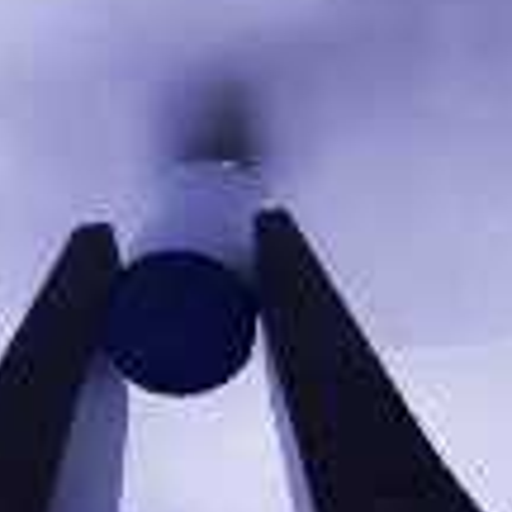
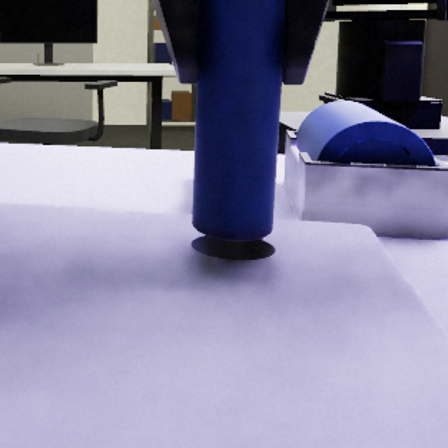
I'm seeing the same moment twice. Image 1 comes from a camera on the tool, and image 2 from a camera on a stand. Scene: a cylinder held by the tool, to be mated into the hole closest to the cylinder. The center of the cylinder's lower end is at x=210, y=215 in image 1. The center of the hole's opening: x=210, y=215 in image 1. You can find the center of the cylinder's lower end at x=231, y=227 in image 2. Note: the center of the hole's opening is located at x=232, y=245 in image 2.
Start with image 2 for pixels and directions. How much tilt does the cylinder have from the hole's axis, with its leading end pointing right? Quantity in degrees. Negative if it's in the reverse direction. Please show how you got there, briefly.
Leading end at x=231, y=227
30 mm back along its center line: x=238, y=82
If it were straight, that would be at x=236, y=80
The difference has a component of 1.7 px right
At about 5.23 px/mm, that's 1.7 / 5.23 = 0.3 mm
Its back end leans asin(0.3 / 30) = 1° that way, so its leading end points left
Final answer: -1
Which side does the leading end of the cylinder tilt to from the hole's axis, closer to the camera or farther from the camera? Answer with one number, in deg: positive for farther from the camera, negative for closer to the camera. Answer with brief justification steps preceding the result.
If it were straight, the cylinder would be seen about 74° from end-on
It's seen about 69° from end-on
Its back end leans 74 - 69 = 5° closer to the camera, so its leading end points farther from the camera
Final answer: +5
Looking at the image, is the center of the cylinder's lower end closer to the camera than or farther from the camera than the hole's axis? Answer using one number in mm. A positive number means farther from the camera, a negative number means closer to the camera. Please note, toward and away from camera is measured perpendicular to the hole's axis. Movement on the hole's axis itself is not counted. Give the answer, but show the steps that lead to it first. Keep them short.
Image 2: leading end at x=231, y=227, hole at x=232, y=245
Image 1: leading end at x=210, y=215, hole at x=210, y=215
Let g be the gap along the axis, d the offset away from image 2's camera, and s the offset to the right in image 2
s ≈ -0.3 mm
In image 2 it looks 3.8 mm out along the axis: 0.95 g + 0.3 d = 3.8
In image 1 it looks -0.1 mm out along the axis: 0.31 g + 0.93 d + 0.21 s = -0.1
Solving: g = 4.5 mm, d = -1.5 mm
Final answer: -1.5
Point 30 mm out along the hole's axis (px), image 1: x=199, y=292
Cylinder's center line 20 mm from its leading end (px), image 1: x=199, y=252
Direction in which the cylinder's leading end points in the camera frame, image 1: [0.08, -0.12, 0.99]
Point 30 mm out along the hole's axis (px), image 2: x=237, y=102
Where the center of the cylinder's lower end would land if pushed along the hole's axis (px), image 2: x=231, y=248
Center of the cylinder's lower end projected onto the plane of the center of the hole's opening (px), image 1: x=211, y=205
